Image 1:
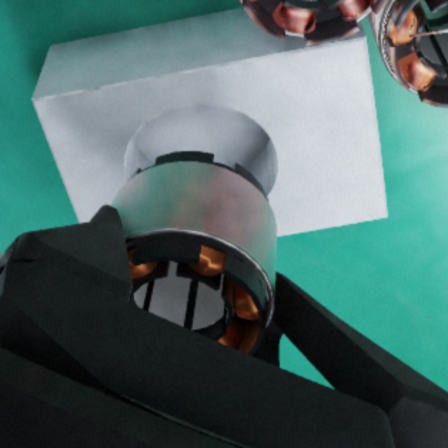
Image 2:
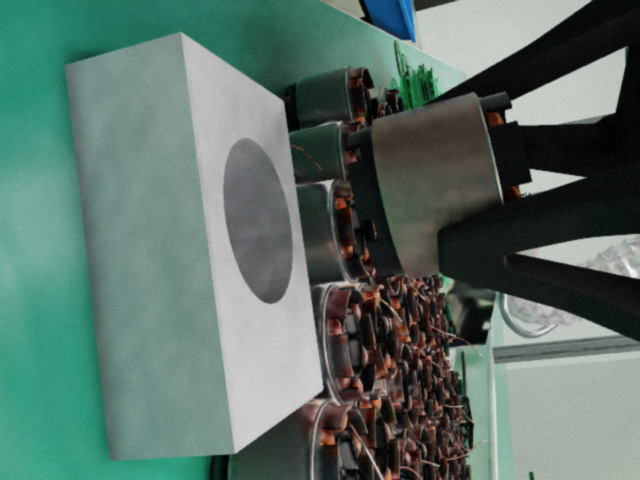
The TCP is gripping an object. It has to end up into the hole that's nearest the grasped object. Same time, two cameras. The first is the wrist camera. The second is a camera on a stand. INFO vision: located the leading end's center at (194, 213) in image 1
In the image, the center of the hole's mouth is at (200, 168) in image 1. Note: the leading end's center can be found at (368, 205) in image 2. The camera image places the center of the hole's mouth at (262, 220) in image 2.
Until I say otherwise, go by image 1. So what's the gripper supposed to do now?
Swing the object's back end 4° right, pivoting on its leading end. Move the object 1.3 mm right and 6.4 mm away from the camera. Then push it straight in.
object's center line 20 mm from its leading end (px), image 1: (186, 262)
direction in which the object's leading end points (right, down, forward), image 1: [0.15, -0.46, 0.88]
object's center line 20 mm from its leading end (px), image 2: (440, 188)
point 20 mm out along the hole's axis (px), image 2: (330, 208)
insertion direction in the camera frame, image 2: [-0.94, 0.15, 0.29]
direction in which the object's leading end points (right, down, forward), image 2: [-0.95, 0.21, 0.24]
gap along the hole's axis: 29.0 mm
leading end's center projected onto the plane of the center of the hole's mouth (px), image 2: (271, 222)
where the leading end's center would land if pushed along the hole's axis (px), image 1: (196, 150)
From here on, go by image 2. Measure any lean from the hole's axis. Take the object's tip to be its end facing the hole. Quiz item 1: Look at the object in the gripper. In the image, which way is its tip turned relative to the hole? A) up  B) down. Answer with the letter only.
B
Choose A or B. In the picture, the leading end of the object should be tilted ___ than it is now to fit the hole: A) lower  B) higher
B
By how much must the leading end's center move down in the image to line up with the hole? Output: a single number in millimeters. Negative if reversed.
-1.0
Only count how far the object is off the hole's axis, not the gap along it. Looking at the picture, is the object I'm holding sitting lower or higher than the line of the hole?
lower
